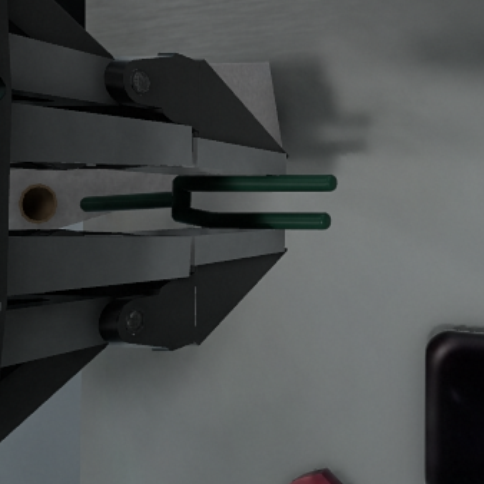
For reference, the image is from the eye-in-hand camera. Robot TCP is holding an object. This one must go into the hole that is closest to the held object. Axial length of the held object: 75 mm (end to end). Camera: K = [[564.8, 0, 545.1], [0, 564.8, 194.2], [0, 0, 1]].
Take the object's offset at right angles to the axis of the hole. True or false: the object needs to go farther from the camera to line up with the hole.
False
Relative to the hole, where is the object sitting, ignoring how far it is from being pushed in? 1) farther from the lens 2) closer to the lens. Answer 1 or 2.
1
